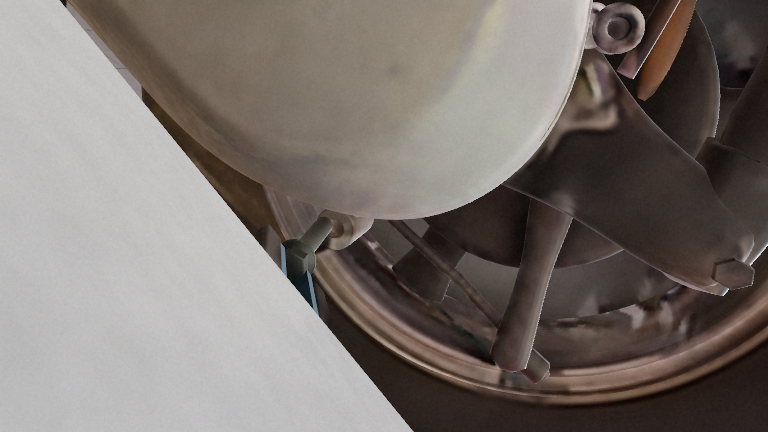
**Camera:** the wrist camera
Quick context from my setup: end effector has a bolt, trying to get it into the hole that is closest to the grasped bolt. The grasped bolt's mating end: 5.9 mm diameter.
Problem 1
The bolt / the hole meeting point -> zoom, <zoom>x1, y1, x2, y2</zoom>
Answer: <zoom>260, 170, 360, 270</zoom>
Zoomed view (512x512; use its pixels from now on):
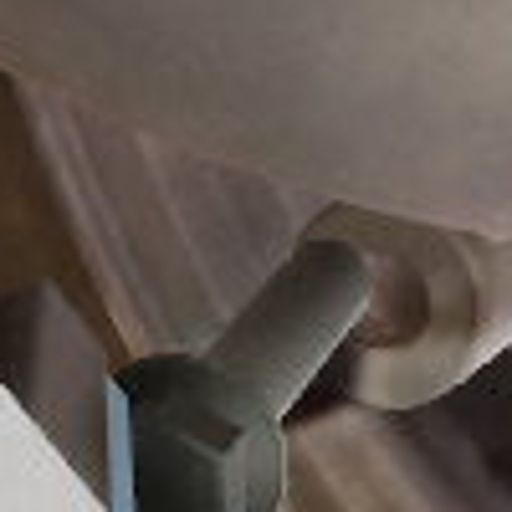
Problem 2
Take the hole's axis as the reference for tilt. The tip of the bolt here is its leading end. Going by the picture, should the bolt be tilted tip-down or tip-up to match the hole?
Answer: tip-down
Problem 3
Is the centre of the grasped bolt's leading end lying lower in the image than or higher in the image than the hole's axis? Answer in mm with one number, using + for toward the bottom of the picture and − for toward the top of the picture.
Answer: -4.5
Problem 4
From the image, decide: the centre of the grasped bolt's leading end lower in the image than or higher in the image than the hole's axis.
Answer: Higher
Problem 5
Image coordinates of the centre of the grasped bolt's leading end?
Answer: [329, 279]
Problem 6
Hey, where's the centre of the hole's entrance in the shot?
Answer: [380, 304]
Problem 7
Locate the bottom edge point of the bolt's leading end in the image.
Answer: [330, 323]
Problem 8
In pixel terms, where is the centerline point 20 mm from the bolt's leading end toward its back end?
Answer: [249, 376]
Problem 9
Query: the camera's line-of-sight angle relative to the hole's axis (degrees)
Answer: 23.2
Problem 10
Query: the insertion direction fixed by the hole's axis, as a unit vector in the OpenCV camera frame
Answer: [0.25, -0.21, 0.95]
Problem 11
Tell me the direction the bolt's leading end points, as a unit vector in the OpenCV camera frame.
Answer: [0.15, -0.28, 0.95]
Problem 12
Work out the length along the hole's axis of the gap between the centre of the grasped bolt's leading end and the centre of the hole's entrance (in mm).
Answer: 11.8
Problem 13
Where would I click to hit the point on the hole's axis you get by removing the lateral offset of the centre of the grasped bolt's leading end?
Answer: [323, 346]
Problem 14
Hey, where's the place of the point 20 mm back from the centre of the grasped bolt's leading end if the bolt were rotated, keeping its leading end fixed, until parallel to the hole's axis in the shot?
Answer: [216, 354]
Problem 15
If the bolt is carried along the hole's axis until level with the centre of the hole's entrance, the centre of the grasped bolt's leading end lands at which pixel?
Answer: [386, 240]
